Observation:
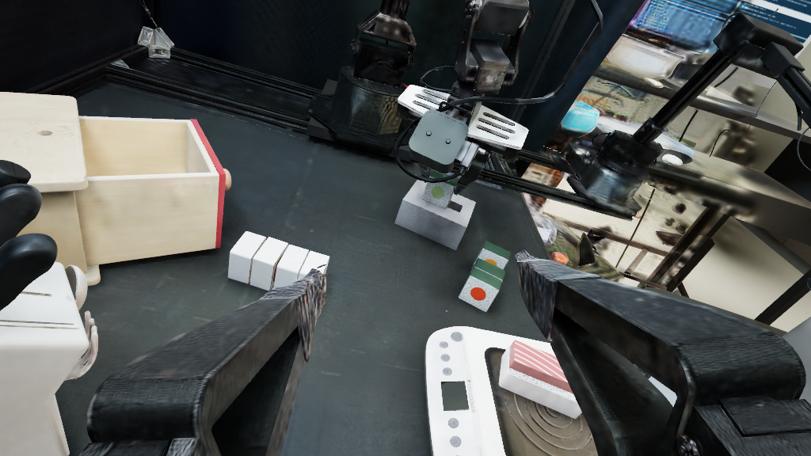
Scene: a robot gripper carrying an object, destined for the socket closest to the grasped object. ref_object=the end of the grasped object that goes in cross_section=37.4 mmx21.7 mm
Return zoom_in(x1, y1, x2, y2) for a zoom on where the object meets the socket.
zoom_in(370, 160, 480, 270)
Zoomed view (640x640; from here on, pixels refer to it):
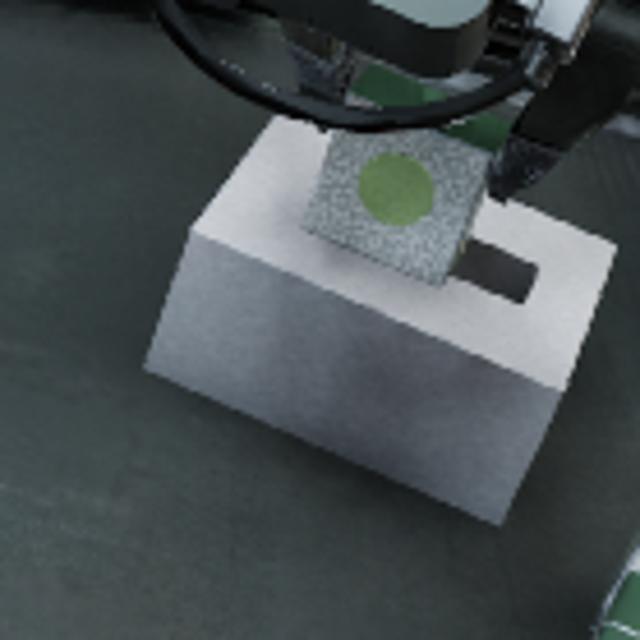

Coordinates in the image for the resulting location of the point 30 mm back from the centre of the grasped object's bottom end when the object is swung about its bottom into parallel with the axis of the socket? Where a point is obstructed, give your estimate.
(423,137)

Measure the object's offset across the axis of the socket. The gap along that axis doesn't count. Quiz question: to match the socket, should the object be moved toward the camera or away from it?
Away from it

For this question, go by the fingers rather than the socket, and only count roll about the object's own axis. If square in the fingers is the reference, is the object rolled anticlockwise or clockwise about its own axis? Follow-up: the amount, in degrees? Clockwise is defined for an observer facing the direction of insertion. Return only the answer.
anticlockwise, 2°

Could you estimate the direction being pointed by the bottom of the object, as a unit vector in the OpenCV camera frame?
[-0.28, 0.80, 0.54]

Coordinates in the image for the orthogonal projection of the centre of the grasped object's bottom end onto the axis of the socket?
(461,249)

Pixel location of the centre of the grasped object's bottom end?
(381,242)

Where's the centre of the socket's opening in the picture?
(459,254)

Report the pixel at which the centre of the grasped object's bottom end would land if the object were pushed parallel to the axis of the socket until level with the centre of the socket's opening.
(379,247)
